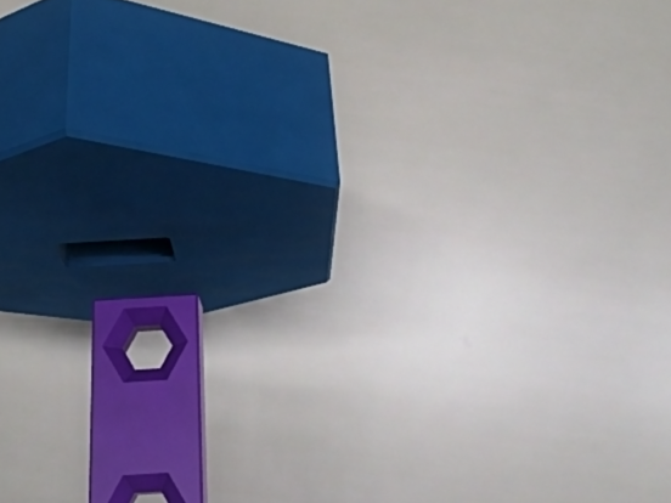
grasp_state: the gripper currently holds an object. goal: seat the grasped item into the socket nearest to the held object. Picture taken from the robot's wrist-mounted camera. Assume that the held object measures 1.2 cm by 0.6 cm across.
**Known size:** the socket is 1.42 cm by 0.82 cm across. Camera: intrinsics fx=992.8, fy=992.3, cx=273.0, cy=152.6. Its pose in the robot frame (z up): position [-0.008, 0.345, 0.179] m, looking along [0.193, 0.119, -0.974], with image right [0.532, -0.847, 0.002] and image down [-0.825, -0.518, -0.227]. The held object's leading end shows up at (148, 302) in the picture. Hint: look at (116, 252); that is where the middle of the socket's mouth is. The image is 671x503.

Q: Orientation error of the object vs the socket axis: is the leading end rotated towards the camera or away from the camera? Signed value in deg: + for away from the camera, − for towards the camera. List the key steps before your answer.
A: If it were straight, the object would be seen about 71° from end-on
It's seen about 75° from end-on
Its back end leans 75 - 71 = 4° away from the camera, so its leading end points towards the camera
Final answer: -4
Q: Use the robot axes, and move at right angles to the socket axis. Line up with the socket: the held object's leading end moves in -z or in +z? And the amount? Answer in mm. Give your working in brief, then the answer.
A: Move right ≈ -3.9 mm, along [0.55, -0.83, -0.14]
Move away from the camera ≈ 6.5 mm, along [-0.28, -0.02, -0.96]
z: -3.9 × -0.14 + 6.5 × -0.96 = -5.7 mm
Final answer: -z, 5.7 mm
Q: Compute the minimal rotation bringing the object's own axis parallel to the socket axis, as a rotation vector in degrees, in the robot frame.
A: [-2, 3, 0]
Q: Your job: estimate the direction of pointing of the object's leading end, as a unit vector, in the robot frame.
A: [0.80, 0.57, -0.18]
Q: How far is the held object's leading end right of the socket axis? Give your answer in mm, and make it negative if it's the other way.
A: 3.9
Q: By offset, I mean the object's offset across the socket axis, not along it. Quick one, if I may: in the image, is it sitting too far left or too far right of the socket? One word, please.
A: right
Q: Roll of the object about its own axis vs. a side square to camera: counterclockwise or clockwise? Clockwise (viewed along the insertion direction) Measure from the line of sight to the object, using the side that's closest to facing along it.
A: counterclockwise
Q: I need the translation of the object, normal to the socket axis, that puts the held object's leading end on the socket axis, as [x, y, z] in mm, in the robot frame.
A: [-3.9, 3.1, -5.7]
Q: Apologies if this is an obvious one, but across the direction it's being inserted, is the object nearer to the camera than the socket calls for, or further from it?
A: nearer
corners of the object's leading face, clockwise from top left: (92, 298), (197, 292), (202, 306), (101, 312)
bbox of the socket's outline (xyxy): [52, 237, 176, 267]
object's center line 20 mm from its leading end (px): (149, 483)
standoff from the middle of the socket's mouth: 8.8 mm
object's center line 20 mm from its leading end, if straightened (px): (148, 481)
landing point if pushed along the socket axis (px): (148, 232)
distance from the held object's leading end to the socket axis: 7.6 mm
